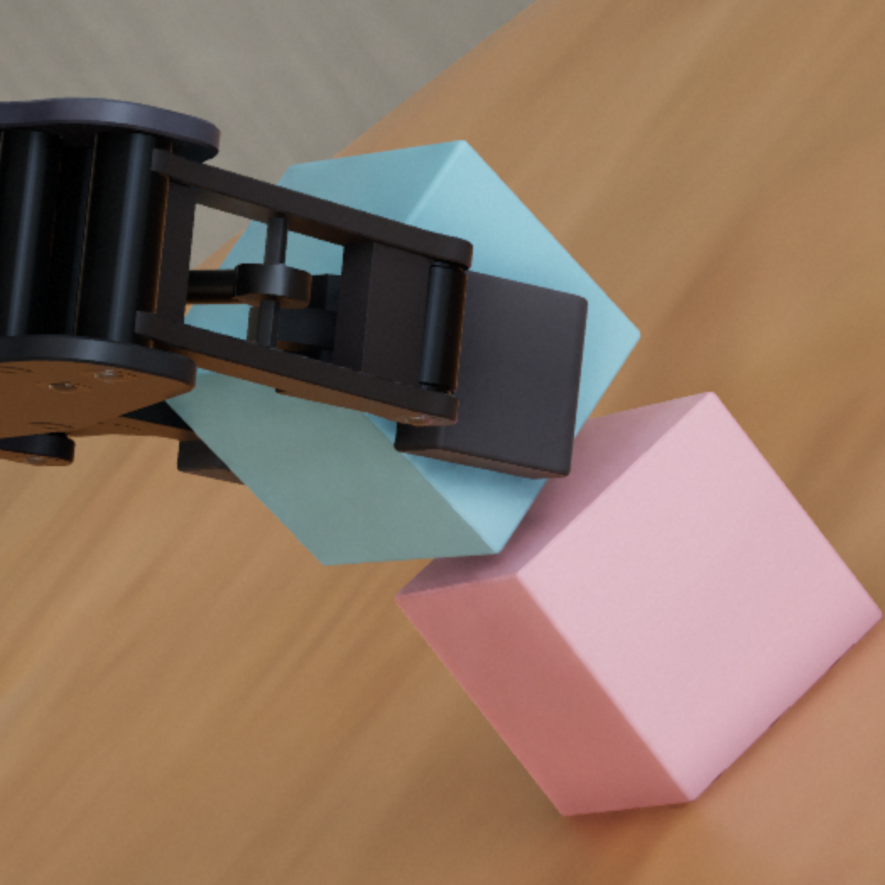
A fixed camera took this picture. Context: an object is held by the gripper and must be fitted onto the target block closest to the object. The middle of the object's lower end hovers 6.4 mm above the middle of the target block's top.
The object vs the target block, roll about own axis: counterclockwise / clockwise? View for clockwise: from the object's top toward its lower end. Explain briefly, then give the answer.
Across its lower end, its midline runs from [410, 563] to [554, 344]
Matched to the target block, that would run from [400, 562] to [565, 343]
So it's rolled about 7° counterclockwise
=> counterclockwise
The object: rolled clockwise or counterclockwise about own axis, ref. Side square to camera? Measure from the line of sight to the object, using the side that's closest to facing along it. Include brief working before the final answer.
Across its lower end, its midline runs from [410, 563] to [554, 344]
Square to the camera, that would run from [377, 552] to [589, 352]
So it's rolled about 29° counterclockwise
=> counterclockwise
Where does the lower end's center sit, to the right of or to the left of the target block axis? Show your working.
Lower end at [483, 452], target block at [549, 493]
Gap along the axis ≈ 6.4 mm
Pushed straight on, it lands at [520, 500]
Its miss has a component of 27.4 px left
Scale that way ≈ 9.7 px/mm
Offset = 27.4 / 9.7 = 2.8 mm
=> left
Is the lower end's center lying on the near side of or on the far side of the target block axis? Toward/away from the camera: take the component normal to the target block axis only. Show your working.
Lower end at [483, 452], target block at [549, 493]
Gap along the axis ≈ 6.4 mm
Pushed straight on, it lands at [520, 500]
Its miss has a component of 13.2 px to the far side
Scale that way ≈ 2.06 px/mm
Offset = 13.2 / 2.06 = 6.4 mm
=> far side
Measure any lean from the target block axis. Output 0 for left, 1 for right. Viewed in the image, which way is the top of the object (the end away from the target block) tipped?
0
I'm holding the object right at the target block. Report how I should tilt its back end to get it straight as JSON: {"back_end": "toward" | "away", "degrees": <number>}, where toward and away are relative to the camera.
{"back_end": "away", "degrees": 14}
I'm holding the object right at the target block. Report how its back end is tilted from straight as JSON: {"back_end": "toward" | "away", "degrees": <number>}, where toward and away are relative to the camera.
{"back_end": "toward", "degrees": 14}
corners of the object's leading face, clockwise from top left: [466, 353], [645, 334], [501, 556], [323, 569]
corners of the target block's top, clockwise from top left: [387, 598], [582, 417], [715, 386], [515, 574]
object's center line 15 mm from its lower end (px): [393, 356]
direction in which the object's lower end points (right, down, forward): [0.62, 0.66, 0.43]
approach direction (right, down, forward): [0.60, 0.78, 0.20]
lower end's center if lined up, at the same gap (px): [512, 445]
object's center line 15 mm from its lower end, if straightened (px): [396, 339]
